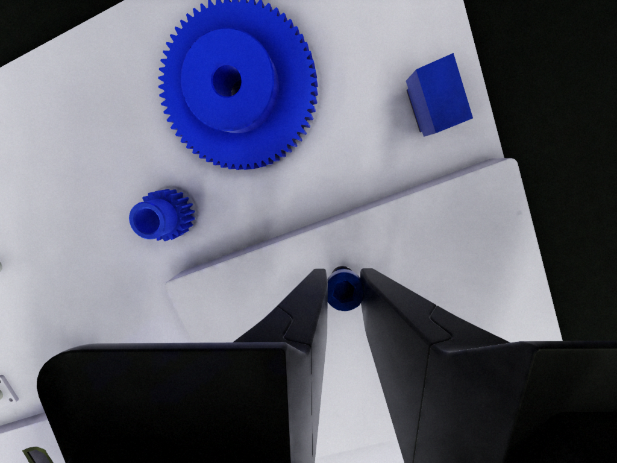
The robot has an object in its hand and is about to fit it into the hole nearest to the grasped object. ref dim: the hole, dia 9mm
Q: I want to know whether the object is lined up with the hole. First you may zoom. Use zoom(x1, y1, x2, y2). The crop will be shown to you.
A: zoom(310, 250, 410, 350)
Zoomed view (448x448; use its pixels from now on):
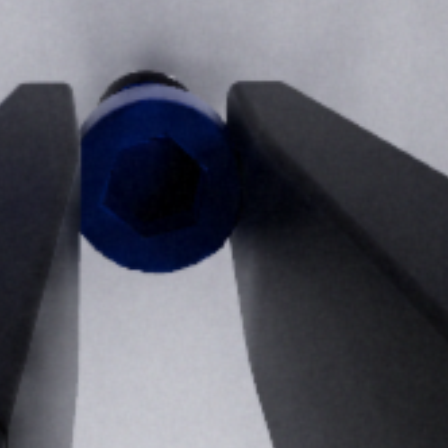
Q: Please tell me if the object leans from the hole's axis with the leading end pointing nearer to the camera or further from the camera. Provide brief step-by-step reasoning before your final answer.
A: Leading end at (145, 125)
20 mm back along its center line: (154, 167)
If it were straight, that would be at (150, 219)
The difference has a component of 49.6 px nearer to the camera
At about 12.05 px/mm, that's 49.6 / 12.05 = 4.1 mm
Its rear end leans asin(4.1 / 20) = 12° that way, so its leading end points further from the camera
Final answer: Further
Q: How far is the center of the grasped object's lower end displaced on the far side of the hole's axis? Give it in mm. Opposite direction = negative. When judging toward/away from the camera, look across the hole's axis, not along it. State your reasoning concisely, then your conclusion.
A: Leading end at (145, 125), hole at (146, 120)
Gap along the axis ≈ 1.4 mm
Pushed straight in, it lands at (145, 119)
Its miss has a component of 0.7 px nearer to the camera
Scale that way ≈ 10.21 px/mm
Offset = 0.7 / 10.21 = 0.1 mm
Final answer: -0.1
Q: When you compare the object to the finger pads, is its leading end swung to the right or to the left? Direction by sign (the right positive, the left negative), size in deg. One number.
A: +3
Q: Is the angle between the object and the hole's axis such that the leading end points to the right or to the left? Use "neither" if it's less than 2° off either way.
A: neither
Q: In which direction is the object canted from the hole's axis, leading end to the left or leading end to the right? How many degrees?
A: Left, 1°
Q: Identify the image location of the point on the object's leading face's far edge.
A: (148, 170)
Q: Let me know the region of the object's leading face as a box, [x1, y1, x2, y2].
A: [100, 80, 191, 169]
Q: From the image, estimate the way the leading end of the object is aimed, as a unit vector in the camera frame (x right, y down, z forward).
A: [0.07, -0.01, 1.00]
